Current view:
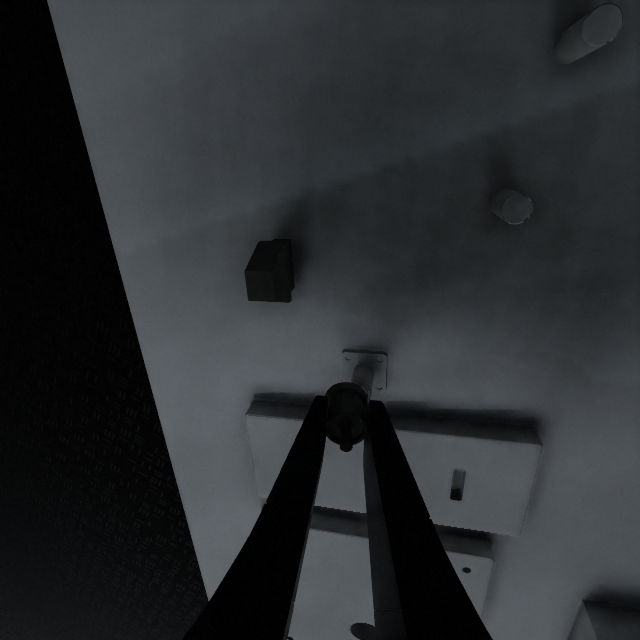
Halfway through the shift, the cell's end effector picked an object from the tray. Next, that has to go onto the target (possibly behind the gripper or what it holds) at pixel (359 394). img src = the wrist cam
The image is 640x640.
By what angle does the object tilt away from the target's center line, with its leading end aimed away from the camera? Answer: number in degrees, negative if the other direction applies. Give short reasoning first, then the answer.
If it were straight, the object would be seen about 37° from end-on
It's seen about 38° from end-on
Its tail end leans 38 - 37 = 1° away from the camera, so its leading end points towards the camera
Answer: -1
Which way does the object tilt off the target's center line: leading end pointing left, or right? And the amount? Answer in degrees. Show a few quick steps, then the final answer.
Leading end at (345, 398)
20 mm back along its center line: (346, 442)
If it were straight, that would be at (335, 439)
The difference has a component of 10.9 px right
At about 3.46 px/mm, that's 10.9 / 3.46 = 3.2 mm
Its tail end leans asin(3.2 / 20) = 9° that way, so its leading end points left
Answer: 9° left
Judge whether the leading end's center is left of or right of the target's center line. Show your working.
Leading end at (345, 398), target at (359, 394)
Gap along the axis ≈ 7.3 mm
Pushed straight on, it lands at (348, 386)
Its miss has a component of 12.1 px left
Scale that way ≈ 2.82 px/mm
Offset = 12.1 / 2.82 = 4.3 mm
Answer: left
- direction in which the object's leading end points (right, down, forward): [0.06, -0.44, 0.89]
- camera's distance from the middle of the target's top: 13.7 cm
